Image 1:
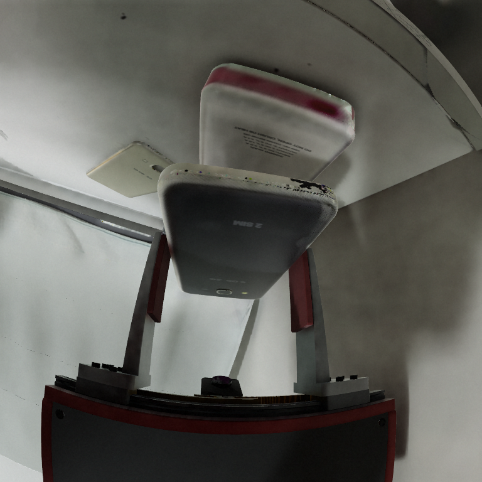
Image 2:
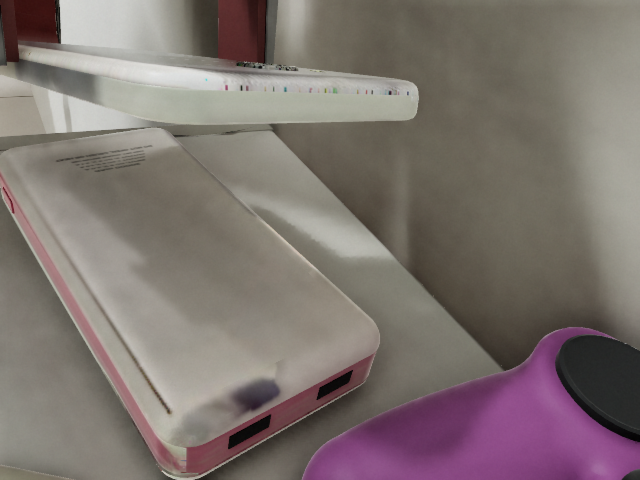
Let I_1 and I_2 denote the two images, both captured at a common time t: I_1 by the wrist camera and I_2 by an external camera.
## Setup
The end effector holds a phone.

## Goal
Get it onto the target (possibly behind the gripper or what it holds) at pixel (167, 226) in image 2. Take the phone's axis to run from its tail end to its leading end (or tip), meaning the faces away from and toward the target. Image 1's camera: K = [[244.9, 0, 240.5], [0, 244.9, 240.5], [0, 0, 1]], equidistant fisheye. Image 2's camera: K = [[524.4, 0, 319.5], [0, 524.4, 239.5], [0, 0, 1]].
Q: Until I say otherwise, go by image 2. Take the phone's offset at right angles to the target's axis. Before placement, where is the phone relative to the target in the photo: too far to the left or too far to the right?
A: It's too far to the left.
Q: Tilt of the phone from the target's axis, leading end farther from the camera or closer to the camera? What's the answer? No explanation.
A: Closer
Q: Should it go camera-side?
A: Yes.
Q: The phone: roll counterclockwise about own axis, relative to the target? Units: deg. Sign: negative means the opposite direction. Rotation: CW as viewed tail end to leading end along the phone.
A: +1.9
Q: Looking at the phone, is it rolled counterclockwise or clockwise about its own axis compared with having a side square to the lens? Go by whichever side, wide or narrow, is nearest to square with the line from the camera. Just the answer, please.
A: Counterclockwise
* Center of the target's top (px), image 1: (249, 186)
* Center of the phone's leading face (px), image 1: (231, 254)
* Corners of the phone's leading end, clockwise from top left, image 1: (158, 158), (344, 187), (260, 291), (179, 283)
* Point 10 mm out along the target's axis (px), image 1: (246, 199)
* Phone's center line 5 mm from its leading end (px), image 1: (230, 261)
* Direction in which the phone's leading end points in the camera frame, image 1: [0.04, -0.88, 0.48]
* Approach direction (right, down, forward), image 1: [0.22, -0.95, 0.23]
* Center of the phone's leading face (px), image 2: (157, 87)
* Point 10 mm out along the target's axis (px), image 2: (167, 202)
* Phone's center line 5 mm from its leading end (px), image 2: (156, 69)
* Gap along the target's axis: 48.7 mm
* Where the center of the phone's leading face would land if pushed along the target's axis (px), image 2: (159, 222)
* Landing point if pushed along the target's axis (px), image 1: (248, 183)
